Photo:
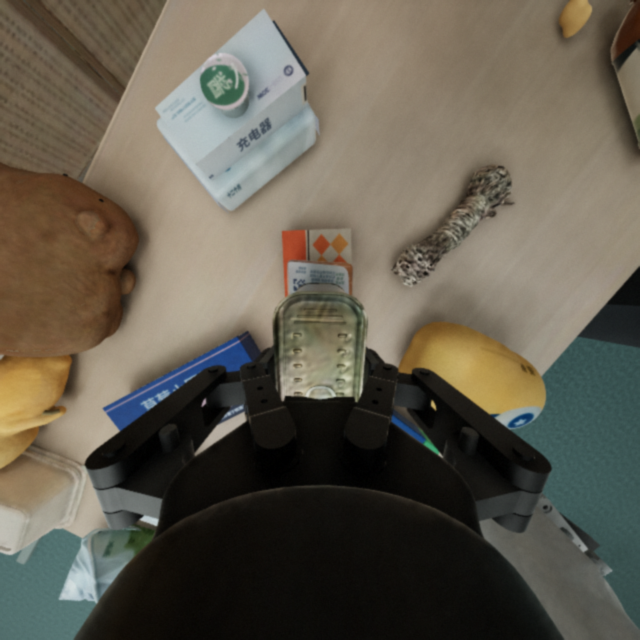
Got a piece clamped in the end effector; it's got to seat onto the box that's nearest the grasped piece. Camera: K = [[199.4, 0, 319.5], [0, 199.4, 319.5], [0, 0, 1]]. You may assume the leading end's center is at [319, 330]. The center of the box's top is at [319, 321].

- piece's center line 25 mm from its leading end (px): [319, 339]
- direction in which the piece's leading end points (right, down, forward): [0.00, -0.27, 0.96]
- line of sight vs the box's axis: 9 degrees
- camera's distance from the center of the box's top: 26.6 cm

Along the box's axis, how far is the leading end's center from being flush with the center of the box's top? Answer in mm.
Can't tell exactly from nearly end-on: probably 44 to 71 mm. A side view would settle it.
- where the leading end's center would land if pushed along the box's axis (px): [319, 321]
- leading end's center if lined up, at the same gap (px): [319, 331]
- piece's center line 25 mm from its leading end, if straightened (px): [319, 335]

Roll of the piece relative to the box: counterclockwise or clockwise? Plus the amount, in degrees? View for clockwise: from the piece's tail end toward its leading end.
3 degrees clockwise

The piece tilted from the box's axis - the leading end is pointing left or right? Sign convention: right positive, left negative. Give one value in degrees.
0

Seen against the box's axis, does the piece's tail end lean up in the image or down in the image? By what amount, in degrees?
7 degrees down

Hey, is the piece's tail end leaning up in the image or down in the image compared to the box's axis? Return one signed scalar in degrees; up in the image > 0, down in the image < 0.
-7
